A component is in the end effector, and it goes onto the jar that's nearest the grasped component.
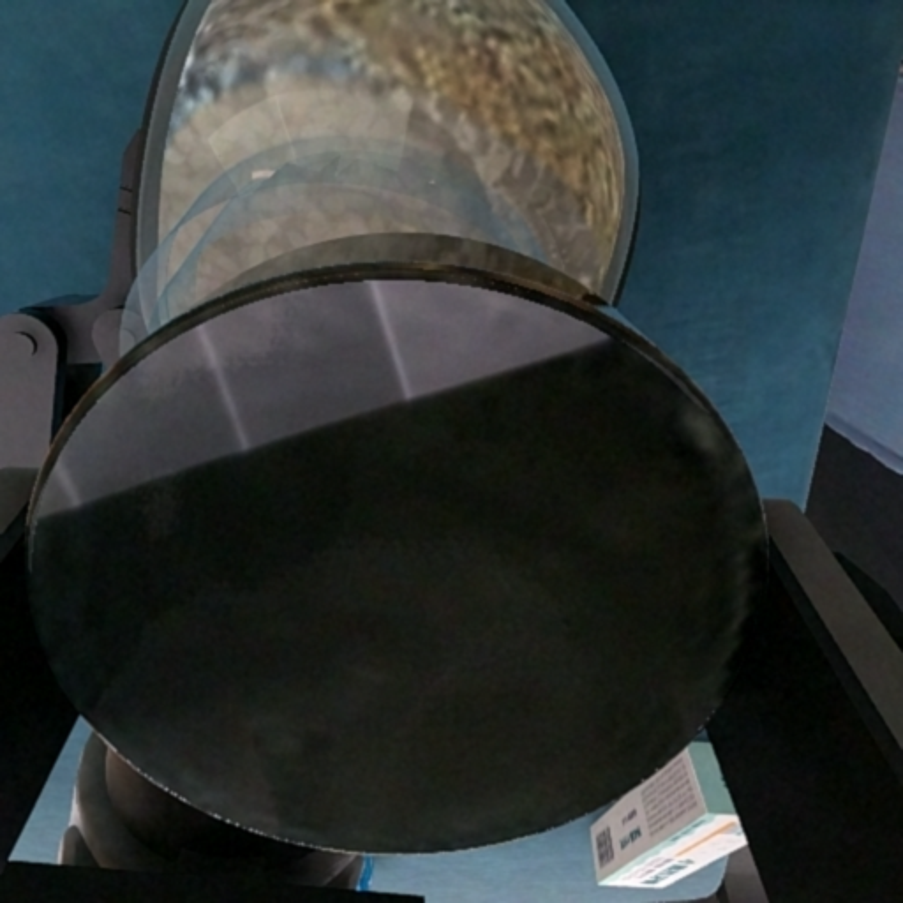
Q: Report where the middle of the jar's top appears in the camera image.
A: [353, 410]

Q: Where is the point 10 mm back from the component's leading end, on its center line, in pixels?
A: [408, 587]

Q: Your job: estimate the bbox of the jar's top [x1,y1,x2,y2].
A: [118, 182, 575, 549]

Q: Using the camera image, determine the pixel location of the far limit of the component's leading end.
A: [379, 728]

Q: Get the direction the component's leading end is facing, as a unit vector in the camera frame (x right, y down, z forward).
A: [-0.03, -0.44, 0.90]

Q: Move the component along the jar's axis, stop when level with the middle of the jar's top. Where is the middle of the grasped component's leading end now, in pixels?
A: [418, 421]

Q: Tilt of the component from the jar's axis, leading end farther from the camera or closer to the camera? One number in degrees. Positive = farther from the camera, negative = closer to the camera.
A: 17

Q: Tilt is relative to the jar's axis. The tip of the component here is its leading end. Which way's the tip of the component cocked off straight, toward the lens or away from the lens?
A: Away

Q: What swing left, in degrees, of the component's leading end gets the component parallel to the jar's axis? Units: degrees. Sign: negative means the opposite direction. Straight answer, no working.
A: 1
